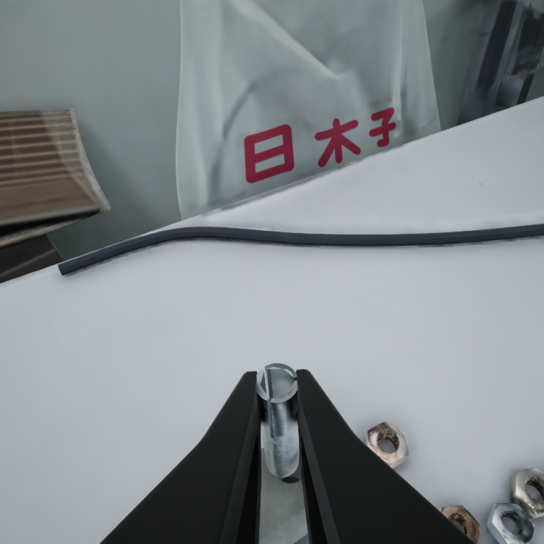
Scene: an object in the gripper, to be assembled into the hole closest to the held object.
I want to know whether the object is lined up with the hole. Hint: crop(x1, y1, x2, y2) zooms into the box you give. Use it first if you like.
crop(220, 384, 380, 544)
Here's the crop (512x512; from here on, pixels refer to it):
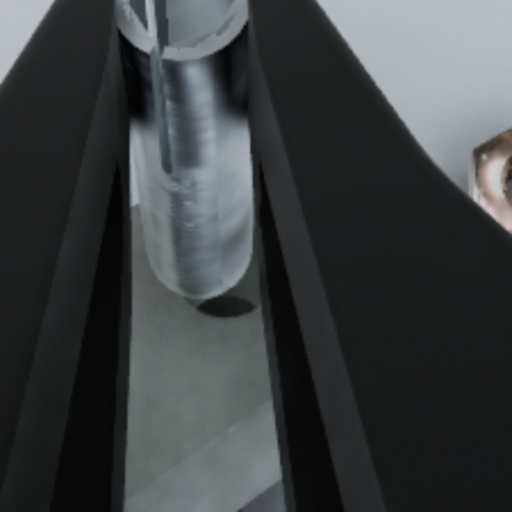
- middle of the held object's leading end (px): x=199, y=242
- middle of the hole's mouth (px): x=224, y=259
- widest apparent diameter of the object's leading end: 109 px
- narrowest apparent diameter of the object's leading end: 106 px
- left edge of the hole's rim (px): x=169, y=261
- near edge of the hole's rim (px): x=227, y=318
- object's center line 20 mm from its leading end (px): x=192, y=154
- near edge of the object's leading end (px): x=201, y=298
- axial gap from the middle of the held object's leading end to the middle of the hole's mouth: 14.3 mm
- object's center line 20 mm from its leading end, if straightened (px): x=193, y=154
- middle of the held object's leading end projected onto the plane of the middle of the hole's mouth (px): x=202, y=295
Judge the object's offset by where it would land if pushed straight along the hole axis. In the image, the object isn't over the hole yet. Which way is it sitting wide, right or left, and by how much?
Left, 2.5 mm
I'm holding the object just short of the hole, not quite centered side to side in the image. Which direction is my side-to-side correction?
Rightward.
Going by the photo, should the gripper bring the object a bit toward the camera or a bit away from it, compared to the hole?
A bit away from the camera, 3.6 mm.
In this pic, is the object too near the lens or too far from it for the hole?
Too near
